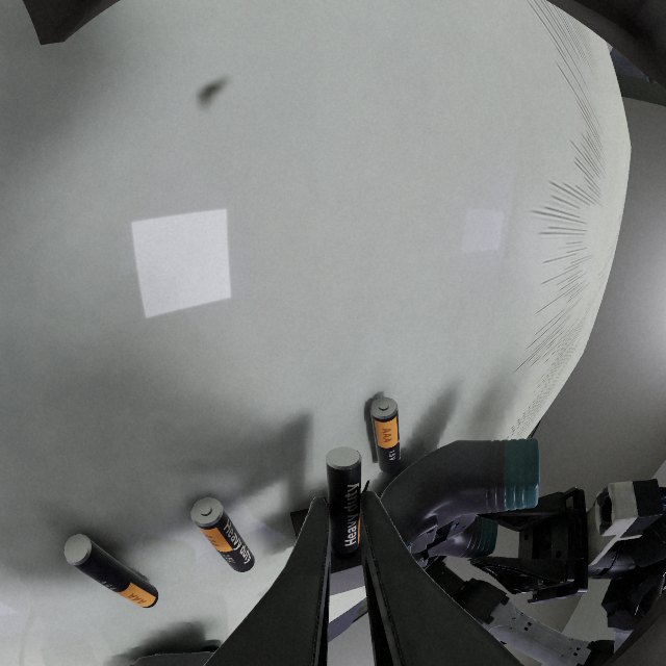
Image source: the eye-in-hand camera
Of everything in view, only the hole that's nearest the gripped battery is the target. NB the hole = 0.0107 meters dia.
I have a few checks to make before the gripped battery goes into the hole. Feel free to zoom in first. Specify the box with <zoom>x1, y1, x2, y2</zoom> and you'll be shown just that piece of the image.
<zoom>280, 460, 400, 580</zoom>
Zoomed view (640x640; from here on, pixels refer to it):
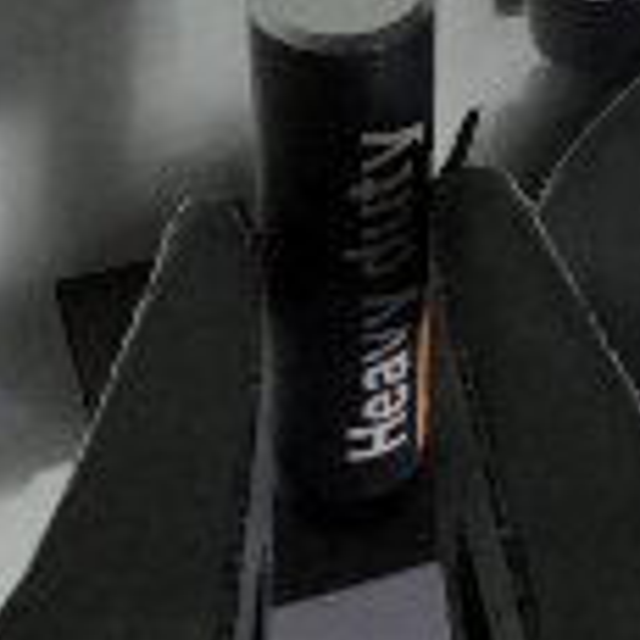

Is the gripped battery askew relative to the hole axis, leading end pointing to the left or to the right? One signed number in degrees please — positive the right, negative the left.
1

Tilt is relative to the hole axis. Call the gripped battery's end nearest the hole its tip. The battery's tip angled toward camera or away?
toward

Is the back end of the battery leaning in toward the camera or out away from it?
away
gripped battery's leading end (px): [348, 454]
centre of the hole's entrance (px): [348, 464]
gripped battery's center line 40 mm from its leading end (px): [341, 40]
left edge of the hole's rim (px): [269, 462]
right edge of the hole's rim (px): [427, 464]
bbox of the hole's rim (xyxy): [270, 397, 427, 533]
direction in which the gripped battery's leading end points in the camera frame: [0.03, 0.95, 0.32]
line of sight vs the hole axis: 22°
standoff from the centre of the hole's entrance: 1.3 mm
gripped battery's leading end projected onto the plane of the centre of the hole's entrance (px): [348, 460]
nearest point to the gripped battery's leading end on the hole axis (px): [348, 457]
